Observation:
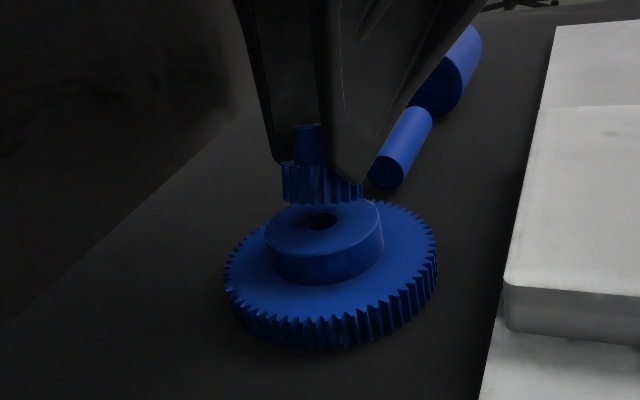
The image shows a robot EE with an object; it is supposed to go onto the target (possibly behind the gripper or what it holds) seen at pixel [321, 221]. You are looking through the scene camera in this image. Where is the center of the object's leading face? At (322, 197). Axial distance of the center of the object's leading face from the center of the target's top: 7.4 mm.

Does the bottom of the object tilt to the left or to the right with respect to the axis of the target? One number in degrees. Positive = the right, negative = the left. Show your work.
Bottom at (322, 197)
20 mm back along its center line: (320, 126)
If it were straight, that would be at (309, 132)
The difference has a component of 12.6 px to the right
At about 3.7 px/mm, that's 12.6 / 3.7 = 3.4 mm
Its upper end leans asin(3.4 / 20) = 10° that way, so its bottom points to the left
Final answer: -10

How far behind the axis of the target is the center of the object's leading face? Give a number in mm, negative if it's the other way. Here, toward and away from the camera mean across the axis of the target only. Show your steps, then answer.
Bottom at (322, 197), target at (321, 221)
Gap along the axis ≈ 7.4 mm
Pushed straight on, it lands at (327, 220)
Its miss has a component of 0.3 px away from the viewer
Scale that way ≈ 1.73 px/mm
Offset = 0.3 / 1.73 = 0.2 mm
Final answer: 0.2

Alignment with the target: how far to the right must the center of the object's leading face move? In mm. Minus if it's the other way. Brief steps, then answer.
Bottom at (322, 197), target at (321, 221)
Gap along the axis ≈ 7.4 mm
Pushed straight on, it lands at (327, 220)
Its miss has a component of 6.5 px to the right
Scale that way ≈ 3.48 px/mm
Offset = 6.5 / 3.48 = 1.9 mm
Final answer: -1.9

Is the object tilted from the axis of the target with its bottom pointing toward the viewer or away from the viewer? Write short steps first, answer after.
If it were straight, the object would be seen about 62° from end-on
It's seen about 80° from end-on
Its upper end leans 80 - 62 = 18° away from the viewer, so its bottom points toward the viewer
Final answer: Toward
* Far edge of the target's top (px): (315, 195)
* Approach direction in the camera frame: [0.18, 0.87, 0.46]
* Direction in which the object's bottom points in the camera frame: [0.03, 0.98, 0.18]
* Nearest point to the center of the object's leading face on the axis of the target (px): (316, 199)
